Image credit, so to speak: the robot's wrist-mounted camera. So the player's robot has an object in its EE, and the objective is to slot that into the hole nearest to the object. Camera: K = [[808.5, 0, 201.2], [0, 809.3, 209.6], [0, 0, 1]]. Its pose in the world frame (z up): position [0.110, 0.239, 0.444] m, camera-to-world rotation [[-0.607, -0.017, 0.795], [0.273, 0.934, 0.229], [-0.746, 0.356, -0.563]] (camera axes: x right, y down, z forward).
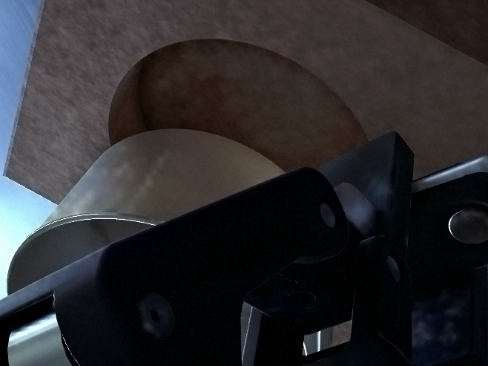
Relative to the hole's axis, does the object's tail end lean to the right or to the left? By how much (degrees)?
3 degrees right

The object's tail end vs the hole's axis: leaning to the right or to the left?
right

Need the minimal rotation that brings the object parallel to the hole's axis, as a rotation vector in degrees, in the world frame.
[1, 4, -1]

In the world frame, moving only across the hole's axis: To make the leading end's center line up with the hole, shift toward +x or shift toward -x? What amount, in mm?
18 mm -x

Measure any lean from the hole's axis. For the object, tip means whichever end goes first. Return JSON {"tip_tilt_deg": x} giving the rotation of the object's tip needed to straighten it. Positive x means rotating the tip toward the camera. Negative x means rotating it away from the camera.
{"tip_tilt_deg": 3}

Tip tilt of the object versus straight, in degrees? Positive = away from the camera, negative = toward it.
+3°

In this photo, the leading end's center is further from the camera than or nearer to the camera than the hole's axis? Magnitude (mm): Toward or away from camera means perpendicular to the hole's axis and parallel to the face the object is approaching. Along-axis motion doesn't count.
24 mm further

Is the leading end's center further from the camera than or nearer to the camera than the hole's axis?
further

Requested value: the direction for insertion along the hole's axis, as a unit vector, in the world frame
[0.34, -0.34, -0.88]

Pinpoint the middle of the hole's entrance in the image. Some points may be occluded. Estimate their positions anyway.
(236, 164)

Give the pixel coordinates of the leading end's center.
(202, 231)

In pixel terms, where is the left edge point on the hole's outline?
(112, 97)

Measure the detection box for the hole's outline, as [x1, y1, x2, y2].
[108, 38, 377, 267]

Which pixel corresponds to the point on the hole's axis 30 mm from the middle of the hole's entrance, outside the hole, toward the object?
(200, 231)

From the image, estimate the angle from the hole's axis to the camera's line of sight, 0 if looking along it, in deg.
43

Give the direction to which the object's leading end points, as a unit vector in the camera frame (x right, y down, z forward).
[0.30, -0.63, 0.72]

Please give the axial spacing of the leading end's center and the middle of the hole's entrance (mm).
8

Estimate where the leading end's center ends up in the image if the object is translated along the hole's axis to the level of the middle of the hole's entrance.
(210, 214)
